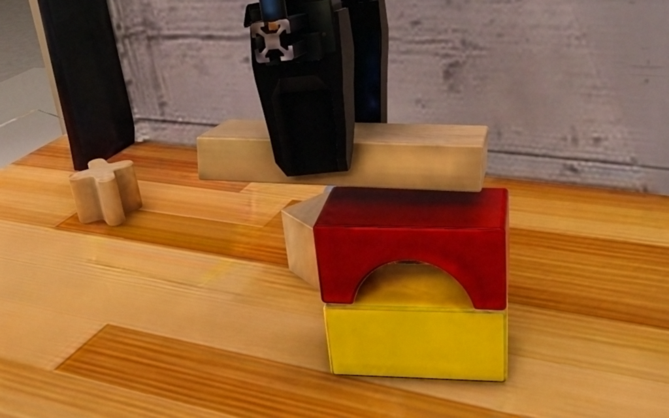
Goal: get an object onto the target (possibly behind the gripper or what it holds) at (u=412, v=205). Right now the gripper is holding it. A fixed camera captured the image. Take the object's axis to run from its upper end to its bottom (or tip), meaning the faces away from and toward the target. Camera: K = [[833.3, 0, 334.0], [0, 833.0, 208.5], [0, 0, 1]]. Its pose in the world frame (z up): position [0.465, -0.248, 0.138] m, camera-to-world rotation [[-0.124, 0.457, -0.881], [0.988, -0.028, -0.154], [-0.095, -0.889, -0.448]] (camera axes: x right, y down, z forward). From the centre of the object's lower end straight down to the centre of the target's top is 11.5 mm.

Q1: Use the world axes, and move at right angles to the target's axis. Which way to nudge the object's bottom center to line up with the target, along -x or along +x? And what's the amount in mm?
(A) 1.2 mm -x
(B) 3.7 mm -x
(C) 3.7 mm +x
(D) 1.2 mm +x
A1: D
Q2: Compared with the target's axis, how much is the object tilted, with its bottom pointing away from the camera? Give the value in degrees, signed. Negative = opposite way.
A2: -9
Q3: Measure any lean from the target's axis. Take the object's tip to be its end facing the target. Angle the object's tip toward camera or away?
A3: away
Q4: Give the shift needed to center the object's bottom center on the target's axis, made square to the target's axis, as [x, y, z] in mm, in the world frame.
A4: [1.2, 21.6, 0.0]
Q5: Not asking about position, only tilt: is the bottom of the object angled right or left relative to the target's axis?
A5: Left
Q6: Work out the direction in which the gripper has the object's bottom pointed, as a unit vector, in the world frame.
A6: [0.17, -0.05, -0.98]
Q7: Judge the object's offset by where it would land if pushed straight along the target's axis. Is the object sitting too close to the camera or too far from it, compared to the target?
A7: Too far
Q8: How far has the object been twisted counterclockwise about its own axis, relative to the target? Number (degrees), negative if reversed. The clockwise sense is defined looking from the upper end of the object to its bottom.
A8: 0
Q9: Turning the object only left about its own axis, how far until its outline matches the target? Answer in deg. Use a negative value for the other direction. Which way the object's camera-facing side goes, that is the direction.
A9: 0
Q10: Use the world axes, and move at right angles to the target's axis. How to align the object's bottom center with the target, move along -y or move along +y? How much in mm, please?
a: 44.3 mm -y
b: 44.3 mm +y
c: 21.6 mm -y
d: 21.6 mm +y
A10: d
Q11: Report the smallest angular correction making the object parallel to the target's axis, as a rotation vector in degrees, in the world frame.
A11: [3, 10, 0]
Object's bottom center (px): [344, 174]
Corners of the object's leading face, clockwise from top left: [198, 180], [229, 158], [486, 168], [481, 192]
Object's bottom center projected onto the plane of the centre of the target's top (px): [347, 205]
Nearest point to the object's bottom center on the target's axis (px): [410, 173]
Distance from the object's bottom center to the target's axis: 21.6 mm
